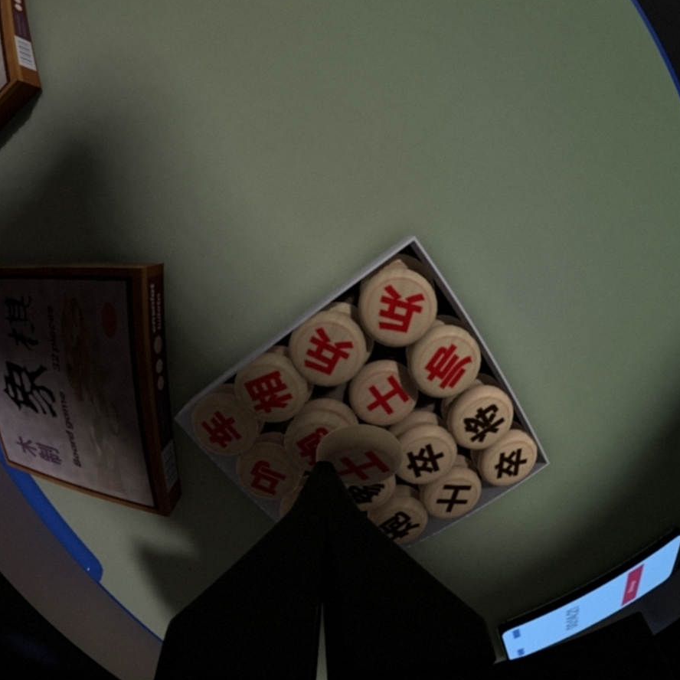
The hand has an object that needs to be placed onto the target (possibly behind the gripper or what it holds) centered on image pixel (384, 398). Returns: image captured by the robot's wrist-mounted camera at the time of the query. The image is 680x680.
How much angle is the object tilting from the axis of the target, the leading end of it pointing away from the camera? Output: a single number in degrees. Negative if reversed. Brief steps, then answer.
If it were straight, the object would be seen about 33° from end-on
It's seen about 54° from end-on
Its rear end leans 54 - 33 = 21° away from the camera, so its leading end points toward the camera
So: -21
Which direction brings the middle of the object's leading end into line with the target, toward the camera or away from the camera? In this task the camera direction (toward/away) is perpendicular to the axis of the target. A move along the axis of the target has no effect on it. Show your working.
Leading end at [359, 446], target at [384, 398]
Gap along the axis ≈ 26.4 mm
Pushed straight on, it lands at [357, 409]
Its miss has a component of 7.4 px away from the camera
Scale that way ≈ 2.37 px/mm
Offset = 7.4 / 2.37 = 3.1 mm
So: toward
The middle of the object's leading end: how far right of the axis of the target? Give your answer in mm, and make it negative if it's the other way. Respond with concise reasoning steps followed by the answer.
Leading end at [359, 446], target at [384, 398]
Gap along the axis ≈ 26.4 mm
Pushed straight on, it lands at [357, 409]
Its miss has a component of 28.0 px left
Scale that way ≈ 2.65 px/mm
Offset = 28.0 / 2.65 = 10.6 mm
So: -10.6
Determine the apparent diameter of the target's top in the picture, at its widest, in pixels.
66 px
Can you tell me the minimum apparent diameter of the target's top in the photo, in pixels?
58 px
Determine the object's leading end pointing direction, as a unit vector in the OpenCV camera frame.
[0.09, -0.61, 0.79]
